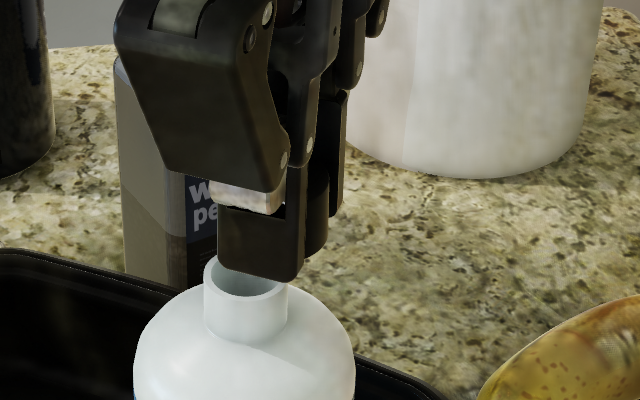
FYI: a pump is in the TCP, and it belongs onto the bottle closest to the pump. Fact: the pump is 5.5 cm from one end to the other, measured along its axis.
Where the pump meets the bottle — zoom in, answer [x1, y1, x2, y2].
[90, 10, 460, 380]
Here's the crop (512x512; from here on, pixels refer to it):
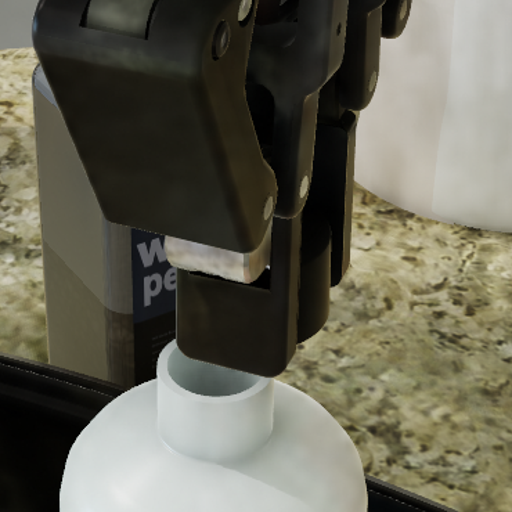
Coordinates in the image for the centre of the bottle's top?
[216, 364]
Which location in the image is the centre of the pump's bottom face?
[259, 309]
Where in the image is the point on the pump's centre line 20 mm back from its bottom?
[259, 225]
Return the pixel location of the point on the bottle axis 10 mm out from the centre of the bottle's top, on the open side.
[216, 325]
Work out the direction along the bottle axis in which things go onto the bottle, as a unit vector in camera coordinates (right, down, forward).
[-0.03, 0.81, 0.58]
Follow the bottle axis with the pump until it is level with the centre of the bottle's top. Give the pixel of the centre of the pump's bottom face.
[257, 385]
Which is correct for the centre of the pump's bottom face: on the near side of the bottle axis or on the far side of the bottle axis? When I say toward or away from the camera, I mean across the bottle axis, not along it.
Near side
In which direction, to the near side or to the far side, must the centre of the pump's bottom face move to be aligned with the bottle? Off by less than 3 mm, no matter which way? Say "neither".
Far side
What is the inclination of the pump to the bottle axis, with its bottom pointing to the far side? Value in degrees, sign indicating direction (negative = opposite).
-1
